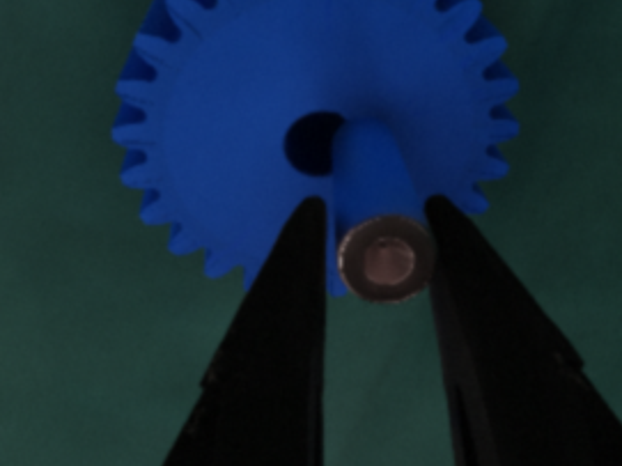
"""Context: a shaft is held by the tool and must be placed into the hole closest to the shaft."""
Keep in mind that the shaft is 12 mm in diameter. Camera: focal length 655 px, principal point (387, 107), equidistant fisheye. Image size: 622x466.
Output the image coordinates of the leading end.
(363, 146)

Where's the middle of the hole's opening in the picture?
(321, 144)

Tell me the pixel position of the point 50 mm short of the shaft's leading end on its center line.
(388, 261)

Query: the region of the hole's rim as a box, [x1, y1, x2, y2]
[286, 113, 356, 174]

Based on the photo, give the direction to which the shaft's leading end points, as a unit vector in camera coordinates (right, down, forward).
[-0.09, -0.21, 0.97]

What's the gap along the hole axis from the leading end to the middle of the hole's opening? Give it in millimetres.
3 mm

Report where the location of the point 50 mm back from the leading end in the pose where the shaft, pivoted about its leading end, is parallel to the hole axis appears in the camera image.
(425, 340)

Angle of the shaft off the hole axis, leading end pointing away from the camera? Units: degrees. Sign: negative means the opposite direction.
15

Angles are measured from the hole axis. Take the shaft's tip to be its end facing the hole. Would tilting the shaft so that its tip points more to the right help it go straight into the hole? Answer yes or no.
no
